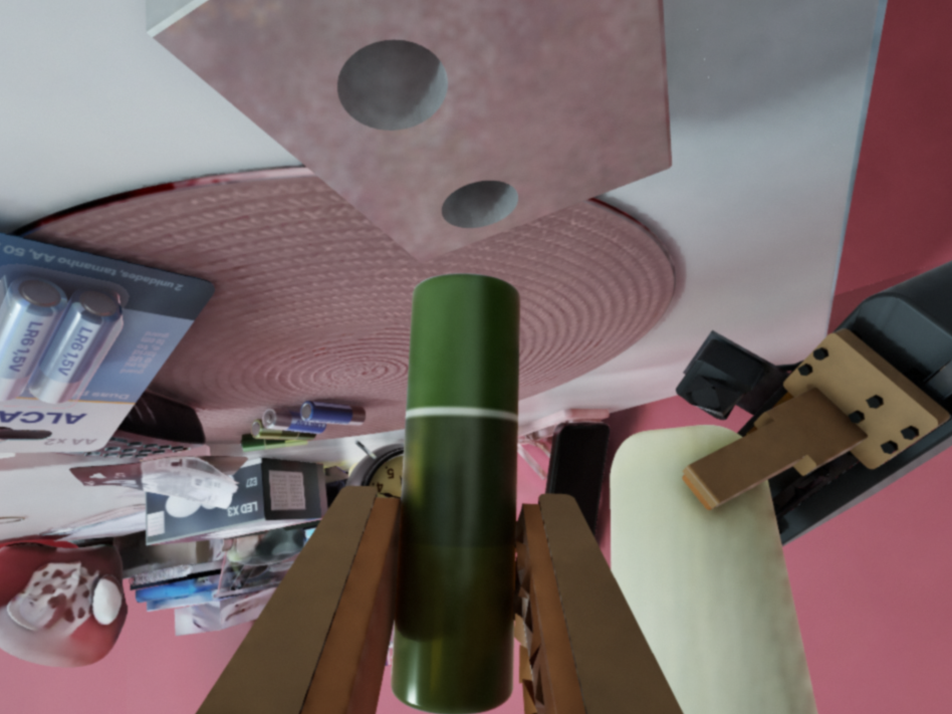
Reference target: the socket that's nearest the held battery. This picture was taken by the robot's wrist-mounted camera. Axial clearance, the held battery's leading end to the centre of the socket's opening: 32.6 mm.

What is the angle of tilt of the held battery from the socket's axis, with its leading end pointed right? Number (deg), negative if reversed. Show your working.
Leading end at (467, 281)
50 mm back along its center line: (451, 691)
If it were straight, that would be at (546, 698)
The difference has a component of 93.9 px left
At about 8.94 px/mm, that's 93.9 / 8.94 = 10.5 mm
Its back end leans asin(10.5 / 50) = 12° that way, so its leading end points right
So: 12
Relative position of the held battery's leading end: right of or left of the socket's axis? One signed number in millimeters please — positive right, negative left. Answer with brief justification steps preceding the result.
Leading end at (467, 281), socket at (393, 89)
Gap along the axis ≈ 32.6 mm
Pushed straight in, it lands at (429, 84)
Its miss has a component of 36.0 px right
Scale that way ≈ 6.74 px/mm
Offset = 36.0 / 6.74 = 5.3 mm
So: 5.3
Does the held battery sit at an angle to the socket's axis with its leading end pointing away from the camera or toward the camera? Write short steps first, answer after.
If it were straight, the held battery would be seen about 64° from end-on
It's seen about 69° from end-on
Its back end leans 69 - 64 = 5° away from the camera, so its leading end points toward the camera
So: Toward
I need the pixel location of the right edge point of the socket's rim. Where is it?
(447, 79)
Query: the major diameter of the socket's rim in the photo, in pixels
110
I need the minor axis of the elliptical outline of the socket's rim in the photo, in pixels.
90
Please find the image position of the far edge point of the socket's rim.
(402, 129)
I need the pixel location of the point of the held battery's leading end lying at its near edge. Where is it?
(464, 261)
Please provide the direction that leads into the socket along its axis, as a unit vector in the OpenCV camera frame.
[-0.17, -0.95, 0.26]
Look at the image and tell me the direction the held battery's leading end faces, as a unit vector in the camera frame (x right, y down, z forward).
[0.03, -0.98, 0.18]
